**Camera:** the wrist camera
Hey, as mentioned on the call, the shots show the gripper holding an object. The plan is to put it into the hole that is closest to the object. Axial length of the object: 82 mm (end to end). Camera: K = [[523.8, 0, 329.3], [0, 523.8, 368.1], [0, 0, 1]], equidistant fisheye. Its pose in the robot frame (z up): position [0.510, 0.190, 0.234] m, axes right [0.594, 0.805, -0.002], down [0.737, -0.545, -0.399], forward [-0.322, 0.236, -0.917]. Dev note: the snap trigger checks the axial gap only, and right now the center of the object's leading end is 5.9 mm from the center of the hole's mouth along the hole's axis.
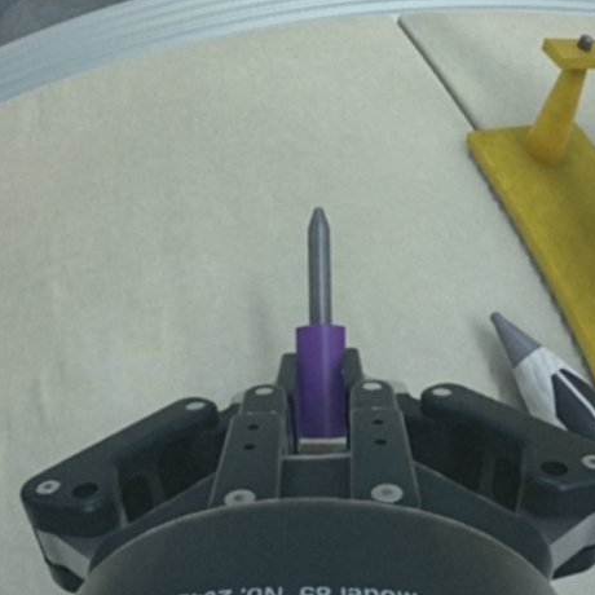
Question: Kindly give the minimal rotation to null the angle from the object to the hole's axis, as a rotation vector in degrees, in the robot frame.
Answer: [5, 8, -1]

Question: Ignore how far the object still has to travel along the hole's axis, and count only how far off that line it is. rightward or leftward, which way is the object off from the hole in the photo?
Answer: leftward

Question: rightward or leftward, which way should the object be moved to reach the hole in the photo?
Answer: rightward

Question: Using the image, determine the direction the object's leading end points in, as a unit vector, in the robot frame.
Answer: [0.77, -0.54, -0.34]

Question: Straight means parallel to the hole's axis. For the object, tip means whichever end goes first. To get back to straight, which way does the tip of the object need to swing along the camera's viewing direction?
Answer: Away from the camera

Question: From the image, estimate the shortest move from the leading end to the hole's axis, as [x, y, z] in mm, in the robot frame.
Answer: [8.0, 10.8, 0.0]

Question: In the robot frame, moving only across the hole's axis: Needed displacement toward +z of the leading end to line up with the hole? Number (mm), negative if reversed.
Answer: 0.0

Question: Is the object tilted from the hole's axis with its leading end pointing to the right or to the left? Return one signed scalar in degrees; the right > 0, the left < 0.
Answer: 1
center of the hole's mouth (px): (361, 453)
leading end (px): (322, 437)
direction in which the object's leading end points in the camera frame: [0.02, 1.00, -0.06]
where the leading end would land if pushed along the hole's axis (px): (322, 453)
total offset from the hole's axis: 13.4 mm
